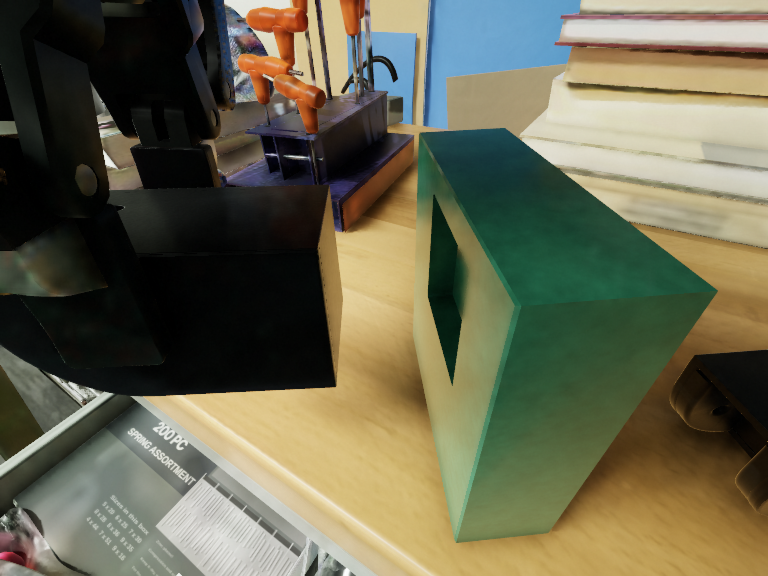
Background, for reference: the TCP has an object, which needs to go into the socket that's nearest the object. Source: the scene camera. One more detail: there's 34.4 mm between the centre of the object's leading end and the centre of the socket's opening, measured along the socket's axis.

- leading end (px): (334, 280)
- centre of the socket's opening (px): (442, 287)
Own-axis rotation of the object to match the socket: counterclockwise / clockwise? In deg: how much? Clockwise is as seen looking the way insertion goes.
clockwise, 4 deg
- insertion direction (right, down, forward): [1.00, -0.07, 0.05]
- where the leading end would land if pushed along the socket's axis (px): (447, 272)
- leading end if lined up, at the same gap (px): (337, 294)
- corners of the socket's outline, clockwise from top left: (433, 192), (469, 269), (452, 387), (427, 297)
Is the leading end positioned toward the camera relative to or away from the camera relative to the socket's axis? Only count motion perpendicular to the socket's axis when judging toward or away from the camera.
toward
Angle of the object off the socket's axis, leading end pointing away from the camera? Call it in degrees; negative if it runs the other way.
-1
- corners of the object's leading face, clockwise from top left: (330, 183), (343, 298), (338, 388), (316, 249)
